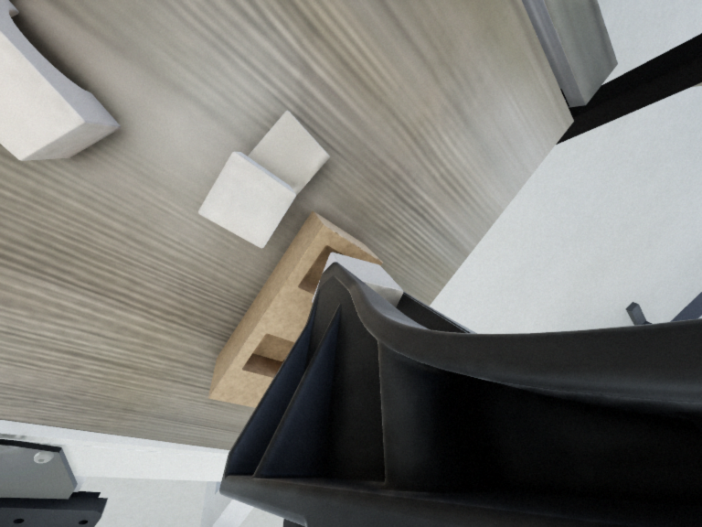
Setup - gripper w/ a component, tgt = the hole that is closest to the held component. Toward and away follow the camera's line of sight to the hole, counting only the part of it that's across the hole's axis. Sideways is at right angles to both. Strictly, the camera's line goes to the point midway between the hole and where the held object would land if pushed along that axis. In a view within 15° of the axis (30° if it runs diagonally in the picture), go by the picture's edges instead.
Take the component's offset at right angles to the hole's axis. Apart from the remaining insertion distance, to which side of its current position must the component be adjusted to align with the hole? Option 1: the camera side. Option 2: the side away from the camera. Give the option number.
2
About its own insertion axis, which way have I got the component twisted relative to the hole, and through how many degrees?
Counterclockwise, through 14.2 degrees.
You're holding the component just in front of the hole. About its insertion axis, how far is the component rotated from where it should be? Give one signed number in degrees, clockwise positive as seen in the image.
-14.2°
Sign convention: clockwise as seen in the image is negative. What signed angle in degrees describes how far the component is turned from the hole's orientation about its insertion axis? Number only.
14.2
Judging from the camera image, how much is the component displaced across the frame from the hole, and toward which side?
4.9 mm toward the right
